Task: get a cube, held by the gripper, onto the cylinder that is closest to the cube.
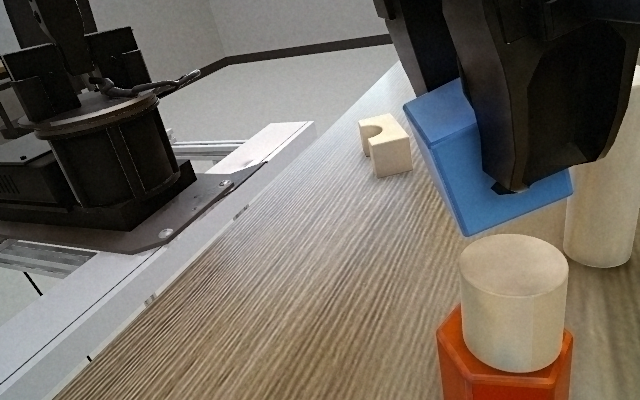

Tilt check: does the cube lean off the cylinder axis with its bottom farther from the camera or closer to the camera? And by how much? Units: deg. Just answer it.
Farther, 7.5°

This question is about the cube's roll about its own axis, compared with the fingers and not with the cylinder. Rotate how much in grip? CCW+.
+8.8°

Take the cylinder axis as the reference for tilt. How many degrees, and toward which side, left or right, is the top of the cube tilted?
12.5 degrees, left

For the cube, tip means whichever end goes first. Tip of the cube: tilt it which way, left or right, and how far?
12.5° to the left

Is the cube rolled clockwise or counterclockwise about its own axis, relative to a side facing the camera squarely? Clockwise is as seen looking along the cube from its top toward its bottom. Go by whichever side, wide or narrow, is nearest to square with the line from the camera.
Counterclockwise

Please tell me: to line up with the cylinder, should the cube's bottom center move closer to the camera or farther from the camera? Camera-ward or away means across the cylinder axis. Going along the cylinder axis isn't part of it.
Closer

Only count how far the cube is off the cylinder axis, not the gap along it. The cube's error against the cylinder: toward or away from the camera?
Away

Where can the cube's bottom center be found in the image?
(496, 189)

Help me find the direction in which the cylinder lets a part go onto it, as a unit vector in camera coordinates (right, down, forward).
[0.21, 0.86, 0.47]

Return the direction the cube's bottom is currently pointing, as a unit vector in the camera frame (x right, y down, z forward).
[0.44, 0.76, 0.47]

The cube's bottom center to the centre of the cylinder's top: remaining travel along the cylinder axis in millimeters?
21.2 mm
